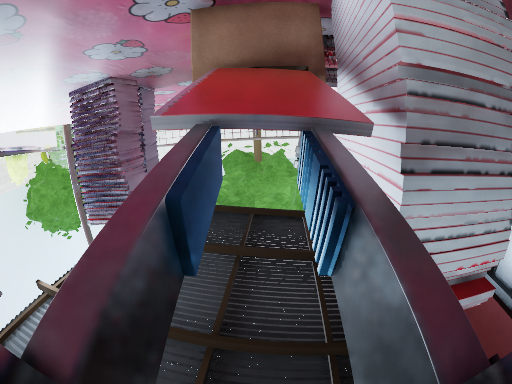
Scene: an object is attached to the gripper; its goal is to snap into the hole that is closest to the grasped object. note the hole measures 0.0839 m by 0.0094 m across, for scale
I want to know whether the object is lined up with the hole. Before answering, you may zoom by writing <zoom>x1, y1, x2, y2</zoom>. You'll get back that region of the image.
<zoom>170, 0, 360, 190</zoom>
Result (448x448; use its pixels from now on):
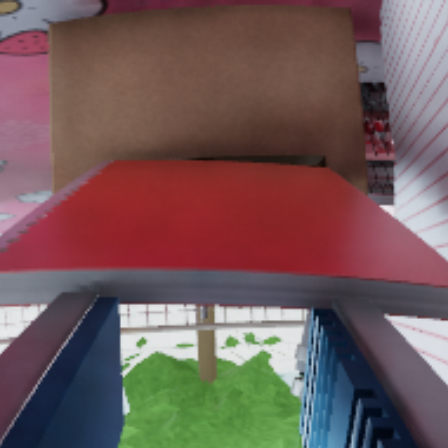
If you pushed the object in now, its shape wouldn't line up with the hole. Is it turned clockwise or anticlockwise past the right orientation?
It's turned clockwise past it.
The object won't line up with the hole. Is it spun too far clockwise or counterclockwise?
It's spun 5° too far clockwise.
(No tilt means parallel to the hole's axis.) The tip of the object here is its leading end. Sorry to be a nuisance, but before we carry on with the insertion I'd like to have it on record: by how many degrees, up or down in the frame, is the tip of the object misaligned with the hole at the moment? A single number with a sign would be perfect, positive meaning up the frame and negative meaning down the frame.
+20°
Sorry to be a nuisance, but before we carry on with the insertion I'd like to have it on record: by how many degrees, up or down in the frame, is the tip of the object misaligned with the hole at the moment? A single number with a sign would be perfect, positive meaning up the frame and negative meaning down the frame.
+20°
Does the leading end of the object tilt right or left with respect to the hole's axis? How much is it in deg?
0 degrees
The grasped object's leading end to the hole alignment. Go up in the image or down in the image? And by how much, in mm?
0 mm
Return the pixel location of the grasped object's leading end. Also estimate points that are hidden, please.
(215, 168)
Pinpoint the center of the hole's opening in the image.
(210, 169)
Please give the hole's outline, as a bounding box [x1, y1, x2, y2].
[93, 155, 327, 190]
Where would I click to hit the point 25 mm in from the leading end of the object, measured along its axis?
(215, 179)
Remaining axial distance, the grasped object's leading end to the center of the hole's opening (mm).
Can't tell exactly from nearly end-on: probably 0 to 20 mm. A side view would help.
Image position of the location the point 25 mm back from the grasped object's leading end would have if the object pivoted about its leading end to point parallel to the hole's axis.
(215, 152)
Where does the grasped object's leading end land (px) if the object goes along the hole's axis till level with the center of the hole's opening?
(215, 170)
